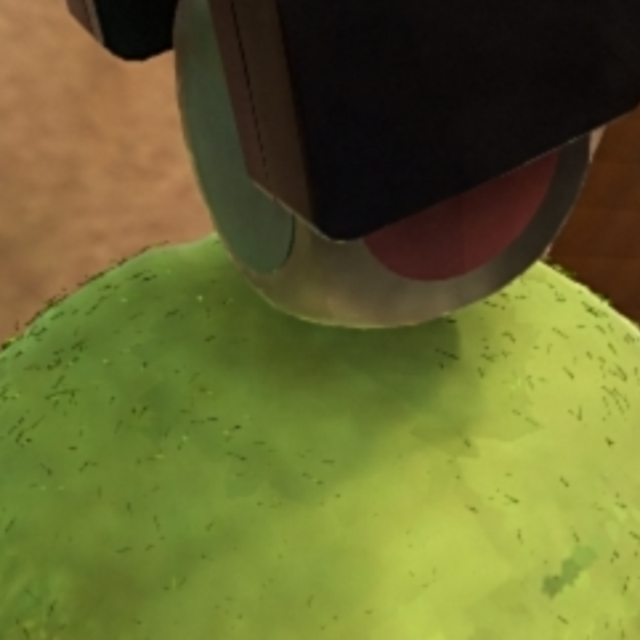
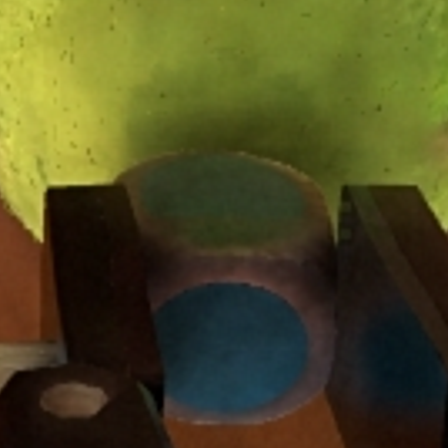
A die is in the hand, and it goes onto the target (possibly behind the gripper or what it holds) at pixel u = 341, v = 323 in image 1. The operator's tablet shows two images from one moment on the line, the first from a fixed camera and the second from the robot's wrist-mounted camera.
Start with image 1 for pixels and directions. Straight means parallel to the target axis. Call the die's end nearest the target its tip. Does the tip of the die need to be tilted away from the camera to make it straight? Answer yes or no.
yes

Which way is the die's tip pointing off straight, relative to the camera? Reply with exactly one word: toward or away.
toward

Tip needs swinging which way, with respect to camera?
Away from the camera.

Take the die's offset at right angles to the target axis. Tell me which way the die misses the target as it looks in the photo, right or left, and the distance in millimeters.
Right, 2.3 millimeters

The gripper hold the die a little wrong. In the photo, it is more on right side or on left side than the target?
Right side

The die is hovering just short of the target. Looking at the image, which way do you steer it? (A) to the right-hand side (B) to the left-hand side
B

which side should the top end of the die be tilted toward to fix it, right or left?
right

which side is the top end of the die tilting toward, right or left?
left

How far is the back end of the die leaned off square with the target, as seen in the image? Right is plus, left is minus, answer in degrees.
-7°
